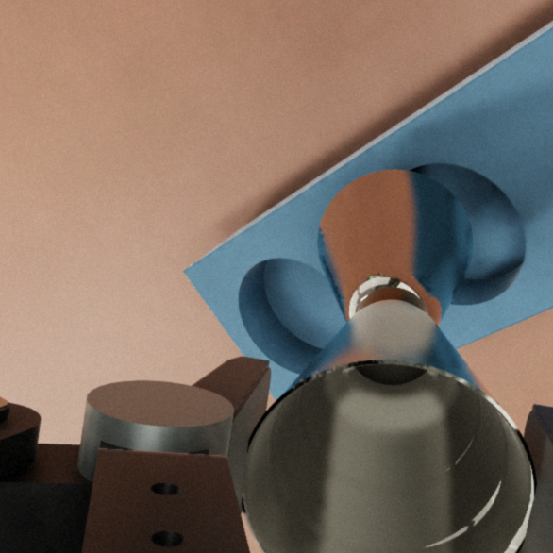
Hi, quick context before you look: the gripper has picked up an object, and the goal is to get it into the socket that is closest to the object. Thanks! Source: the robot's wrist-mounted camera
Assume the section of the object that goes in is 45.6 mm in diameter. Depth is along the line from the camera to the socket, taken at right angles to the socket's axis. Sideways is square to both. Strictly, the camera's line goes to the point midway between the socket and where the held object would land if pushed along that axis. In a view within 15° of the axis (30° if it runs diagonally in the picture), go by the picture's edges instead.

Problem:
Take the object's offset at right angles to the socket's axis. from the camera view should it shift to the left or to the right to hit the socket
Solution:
to the right
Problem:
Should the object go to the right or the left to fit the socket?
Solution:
It should go to the right.
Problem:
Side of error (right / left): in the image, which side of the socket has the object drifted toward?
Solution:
Left
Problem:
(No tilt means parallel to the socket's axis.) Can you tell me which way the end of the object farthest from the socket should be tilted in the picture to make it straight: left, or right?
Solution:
Left
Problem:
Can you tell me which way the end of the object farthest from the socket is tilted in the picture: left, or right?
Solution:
Right
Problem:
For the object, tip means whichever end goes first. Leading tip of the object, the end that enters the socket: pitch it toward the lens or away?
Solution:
Toward the lens
